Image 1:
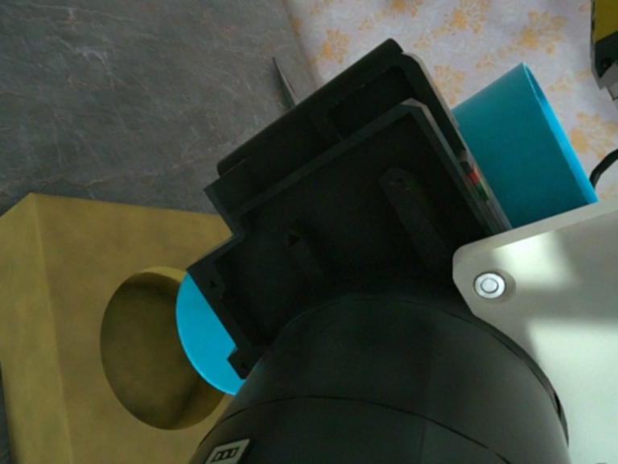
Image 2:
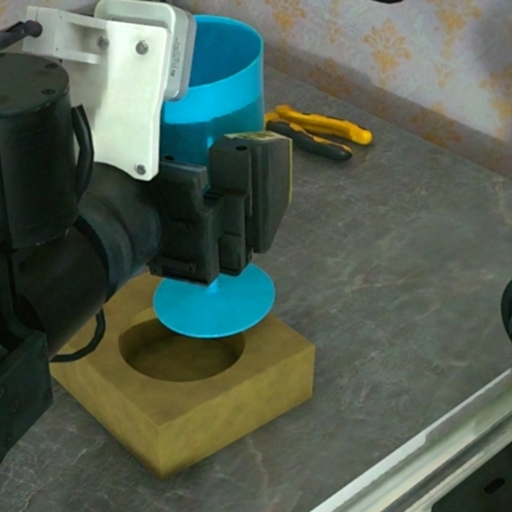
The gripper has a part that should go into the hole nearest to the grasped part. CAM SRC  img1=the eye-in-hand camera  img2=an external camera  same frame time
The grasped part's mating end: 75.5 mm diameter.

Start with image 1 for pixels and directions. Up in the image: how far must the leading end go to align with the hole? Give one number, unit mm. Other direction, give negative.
-0.3
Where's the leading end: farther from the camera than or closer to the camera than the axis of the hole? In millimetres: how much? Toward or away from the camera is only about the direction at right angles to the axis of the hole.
27.8 mm farther
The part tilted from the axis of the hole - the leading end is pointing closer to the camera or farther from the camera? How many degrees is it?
6° farther
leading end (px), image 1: (238, 319)
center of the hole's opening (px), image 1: (176, 342)
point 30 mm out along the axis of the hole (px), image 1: (219, 327)
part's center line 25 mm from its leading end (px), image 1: (271, 306)
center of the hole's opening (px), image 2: (182, 339)
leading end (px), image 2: (214, 297)
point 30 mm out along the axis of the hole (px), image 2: (180, 300)
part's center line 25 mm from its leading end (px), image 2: (210, 265)
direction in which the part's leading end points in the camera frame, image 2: [0.07, 0.75, 0.65]
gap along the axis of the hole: 18.2 mm
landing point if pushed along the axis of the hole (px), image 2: (214, 320)
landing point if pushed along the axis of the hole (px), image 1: (214, 328)
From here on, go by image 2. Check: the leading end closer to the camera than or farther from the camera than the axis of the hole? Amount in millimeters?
19.1 mm farther
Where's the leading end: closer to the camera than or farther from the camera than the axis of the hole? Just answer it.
farther
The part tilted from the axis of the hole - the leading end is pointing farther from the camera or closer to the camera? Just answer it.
farther
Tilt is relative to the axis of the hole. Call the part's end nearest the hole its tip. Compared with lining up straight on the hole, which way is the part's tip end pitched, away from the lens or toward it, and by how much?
Away from the lens, 3°
